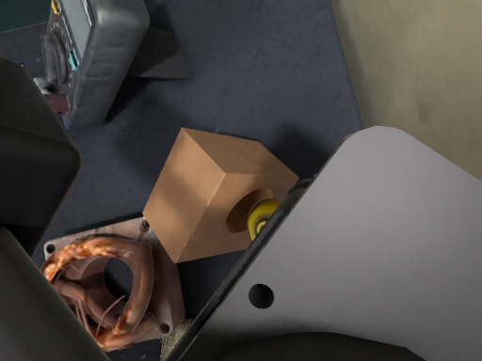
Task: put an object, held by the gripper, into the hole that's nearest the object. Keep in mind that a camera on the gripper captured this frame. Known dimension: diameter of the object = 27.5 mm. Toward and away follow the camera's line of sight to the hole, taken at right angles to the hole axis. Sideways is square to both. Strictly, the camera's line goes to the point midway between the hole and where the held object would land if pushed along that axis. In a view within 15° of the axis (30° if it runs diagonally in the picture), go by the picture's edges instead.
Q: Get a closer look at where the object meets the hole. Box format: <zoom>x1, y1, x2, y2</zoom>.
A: <zoom>200, 150, 300, 250</zoom>
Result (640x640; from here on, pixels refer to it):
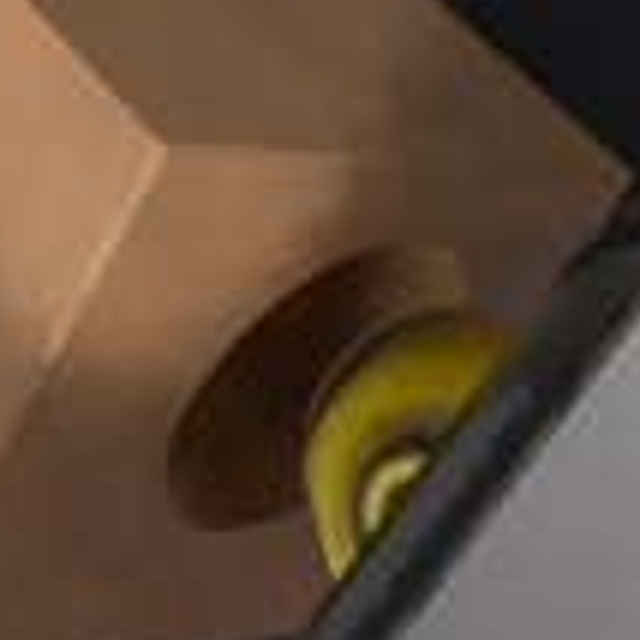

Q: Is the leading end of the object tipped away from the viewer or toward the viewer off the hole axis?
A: Toward

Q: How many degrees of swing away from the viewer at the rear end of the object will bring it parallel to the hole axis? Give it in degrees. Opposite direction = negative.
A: -7

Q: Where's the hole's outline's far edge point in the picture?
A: (376, 450)

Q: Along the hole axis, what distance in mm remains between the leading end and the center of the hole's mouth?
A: 3.0 mm

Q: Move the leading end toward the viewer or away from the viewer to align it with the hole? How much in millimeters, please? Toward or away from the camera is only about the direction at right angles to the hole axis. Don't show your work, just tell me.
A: 3.1 mm away

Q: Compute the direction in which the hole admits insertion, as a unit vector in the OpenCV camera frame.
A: [-0.59, -0.60, 0.54]

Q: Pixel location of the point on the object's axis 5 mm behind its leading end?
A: (404, 413)

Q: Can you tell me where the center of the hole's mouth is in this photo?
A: (319, 391)

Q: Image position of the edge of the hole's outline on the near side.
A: (253, 321)

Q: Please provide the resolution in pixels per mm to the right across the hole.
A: 12.2

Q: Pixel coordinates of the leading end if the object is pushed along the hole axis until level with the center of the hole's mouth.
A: (338, 348)

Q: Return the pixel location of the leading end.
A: (360, 372)

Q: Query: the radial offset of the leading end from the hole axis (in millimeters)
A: 4.6
